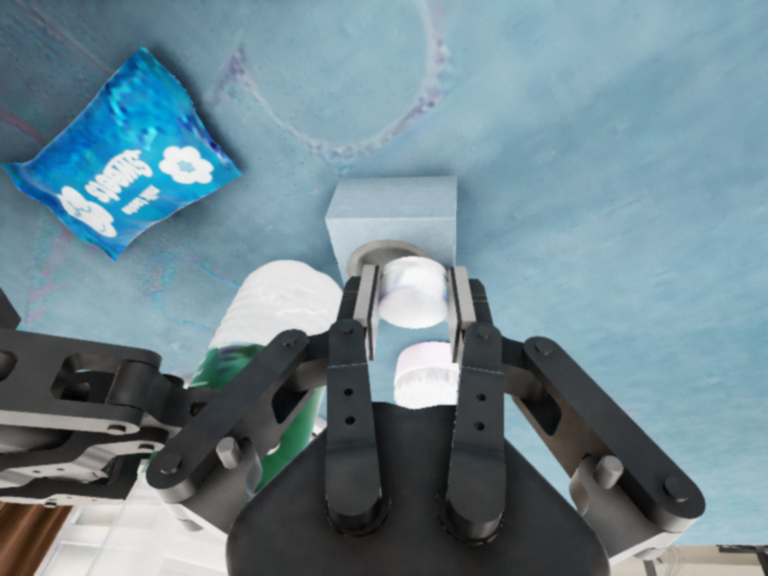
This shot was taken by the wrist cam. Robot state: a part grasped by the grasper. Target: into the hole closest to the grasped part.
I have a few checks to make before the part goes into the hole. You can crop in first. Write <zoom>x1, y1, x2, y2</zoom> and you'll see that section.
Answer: <zoom>300, 180, 540, 420</zoom>
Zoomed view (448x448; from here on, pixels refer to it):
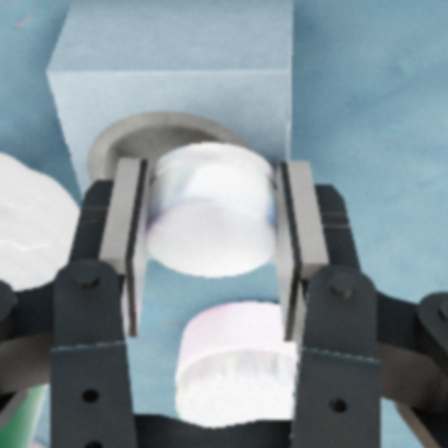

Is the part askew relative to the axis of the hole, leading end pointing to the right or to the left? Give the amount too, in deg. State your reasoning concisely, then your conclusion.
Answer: Leading end at (212, 179)
10 mm back along its center line: (211, 213)
If it were straight, that would be at (209, 211)
The difference has a component of 3.2 px to the right
At about 4.33 px/mm, that's 3.2 / 4.33 = 0.7 mm
Its rear end leans asin(0.7 / 10) = 4° that way, so its leading end points to the left
Answer: 4 degrees left

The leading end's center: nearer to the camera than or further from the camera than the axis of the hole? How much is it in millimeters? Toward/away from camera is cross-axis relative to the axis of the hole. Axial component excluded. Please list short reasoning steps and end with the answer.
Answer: Leading end at (212, 179), hole at (174, 176)
Gap along the axis ≈ 3.5 mm
Pushed straight in, it lands at (214, 169)
Its miss has a component of 12.6 px nearer to the camera
Scale that way ≈ 2.82 px/mm
Offset = 12.6 / 2.82 = 4.5 mm
Answer: 4.5 mm nearer

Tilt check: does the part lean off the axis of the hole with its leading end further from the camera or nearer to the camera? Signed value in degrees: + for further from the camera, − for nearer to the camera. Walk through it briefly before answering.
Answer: If it were straight, the part would be seen about 47° from end-on
It's seen about 51° from end-on
Its rear end leans 51 - 47 = 4° further from the camera, so its leading end points nearer to the camera
Answer: -4
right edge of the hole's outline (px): (245, 186)
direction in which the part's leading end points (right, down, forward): [0.07, -0.80, 0.60]
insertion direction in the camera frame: [0.14, -0.74, 0.66]
